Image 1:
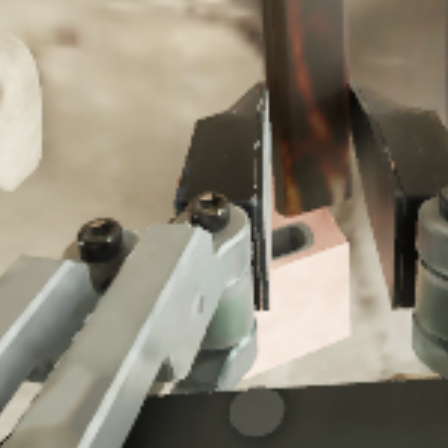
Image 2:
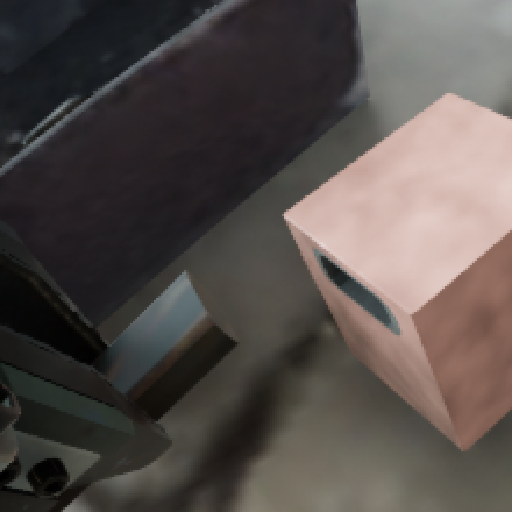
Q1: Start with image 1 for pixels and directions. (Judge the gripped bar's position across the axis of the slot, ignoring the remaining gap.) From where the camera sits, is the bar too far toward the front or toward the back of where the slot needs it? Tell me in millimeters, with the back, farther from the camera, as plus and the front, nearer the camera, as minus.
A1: -5.6 mm
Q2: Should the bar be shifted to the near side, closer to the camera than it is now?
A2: No
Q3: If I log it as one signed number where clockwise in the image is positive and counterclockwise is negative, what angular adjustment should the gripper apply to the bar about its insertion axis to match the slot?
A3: 6°
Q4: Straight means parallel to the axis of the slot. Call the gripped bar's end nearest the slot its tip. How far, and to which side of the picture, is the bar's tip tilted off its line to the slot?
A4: 2° to the left
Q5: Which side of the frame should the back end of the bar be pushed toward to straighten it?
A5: Left
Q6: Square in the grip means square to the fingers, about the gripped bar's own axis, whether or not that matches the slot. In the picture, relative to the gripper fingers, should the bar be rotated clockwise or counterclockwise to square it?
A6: It should be rotated clockwise.
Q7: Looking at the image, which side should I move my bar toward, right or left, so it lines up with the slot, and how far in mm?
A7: Left, 12.4 mm
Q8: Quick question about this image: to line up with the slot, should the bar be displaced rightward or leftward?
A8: It should be displaced leftward.
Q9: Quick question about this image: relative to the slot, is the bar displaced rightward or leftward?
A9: It's displaced rightward.
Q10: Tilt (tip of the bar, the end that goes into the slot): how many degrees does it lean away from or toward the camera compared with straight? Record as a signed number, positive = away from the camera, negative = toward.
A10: -15°
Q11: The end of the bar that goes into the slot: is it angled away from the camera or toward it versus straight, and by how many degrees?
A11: Toward the camera, 15°
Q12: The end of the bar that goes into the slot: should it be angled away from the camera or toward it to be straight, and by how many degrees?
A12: Away from the camera, 15°
